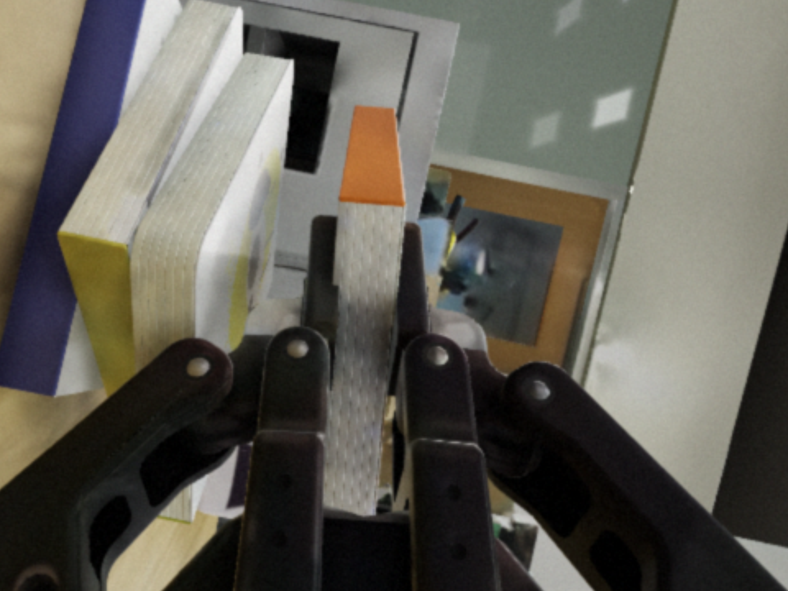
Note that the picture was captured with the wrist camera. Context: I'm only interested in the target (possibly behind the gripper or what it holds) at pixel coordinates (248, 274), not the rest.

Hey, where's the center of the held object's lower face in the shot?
(335, 288)

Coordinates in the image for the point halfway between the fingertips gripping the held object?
(362, 247)

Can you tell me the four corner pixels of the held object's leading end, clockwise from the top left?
(350, 104), (336, 336), (313, 531), (332, 196)

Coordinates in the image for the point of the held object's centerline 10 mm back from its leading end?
(368, 290)

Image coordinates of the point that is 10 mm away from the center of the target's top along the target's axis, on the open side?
(284, 281)

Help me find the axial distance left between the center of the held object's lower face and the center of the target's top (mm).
24.0

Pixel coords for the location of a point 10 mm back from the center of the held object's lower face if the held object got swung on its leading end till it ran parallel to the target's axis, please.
(368, 294)

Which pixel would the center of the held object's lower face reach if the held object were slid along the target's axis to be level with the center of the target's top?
(255, 273)

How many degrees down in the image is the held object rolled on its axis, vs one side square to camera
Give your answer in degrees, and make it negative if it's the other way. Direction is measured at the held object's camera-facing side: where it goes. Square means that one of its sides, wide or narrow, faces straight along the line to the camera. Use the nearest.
25.7

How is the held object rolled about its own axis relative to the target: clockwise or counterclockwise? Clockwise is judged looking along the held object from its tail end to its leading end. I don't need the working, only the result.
Clockwise

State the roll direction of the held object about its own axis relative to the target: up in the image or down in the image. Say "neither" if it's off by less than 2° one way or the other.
Up

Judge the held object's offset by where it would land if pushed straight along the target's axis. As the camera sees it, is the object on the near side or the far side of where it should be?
the far side

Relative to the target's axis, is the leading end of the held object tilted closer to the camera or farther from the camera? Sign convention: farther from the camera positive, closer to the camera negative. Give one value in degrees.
1.2

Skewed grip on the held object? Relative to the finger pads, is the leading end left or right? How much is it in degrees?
87.5° left
